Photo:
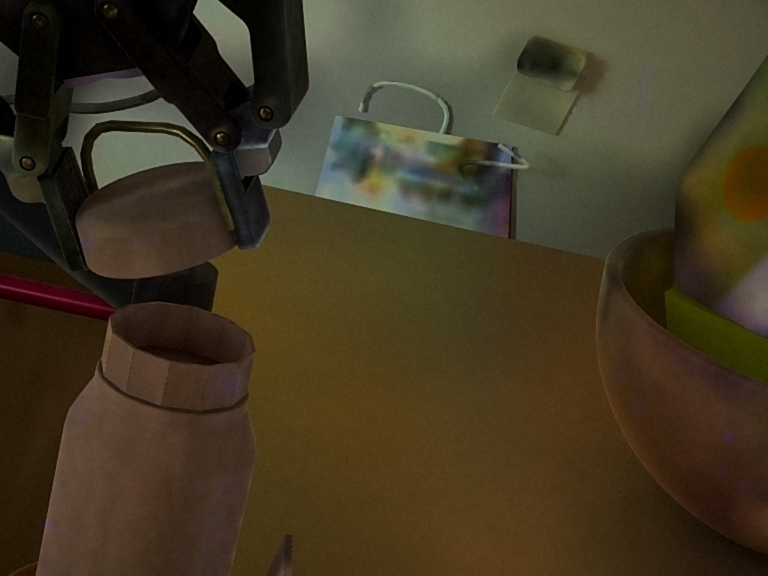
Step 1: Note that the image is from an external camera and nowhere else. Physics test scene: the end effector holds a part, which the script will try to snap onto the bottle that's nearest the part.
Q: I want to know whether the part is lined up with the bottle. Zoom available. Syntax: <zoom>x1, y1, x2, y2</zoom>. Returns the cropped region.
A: <zoom>0, 80, 360, 440</zoom>
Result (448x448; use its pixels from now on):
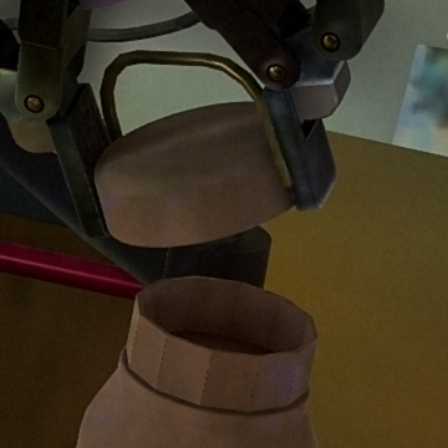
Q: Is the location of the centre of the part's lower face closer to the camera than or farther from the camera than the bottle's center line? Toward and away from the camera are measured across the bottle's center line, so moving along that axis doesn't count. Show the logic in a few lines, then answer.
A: Leading end at (211, 202), bottle at (227, 315)
Gap along the axis ≈ 34.2 mm
Pushed straight on, it lands at (189, 312)
Its miss has a component of 4.6 px closer to the camera
Scale that way ≈ 1.4 px/mm
Offset = 4.6 / 1.4 = 3.3 mm
=> closer
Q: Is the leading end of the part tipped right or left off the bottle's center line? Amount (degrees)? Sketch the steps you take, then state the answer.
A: Leading end at (211, 202)
30 mm back along its center line: (185, 104)
If it were straight, that would be at (231, 104)
The difference has a component of 45.2 px left
At about 3.63 px/mm, that's 45.2 / 3.63 = 12.5 mm
Its rear end leans asin(12.5 / 30) = 25° that way, so its leading end points right
=> 25° right
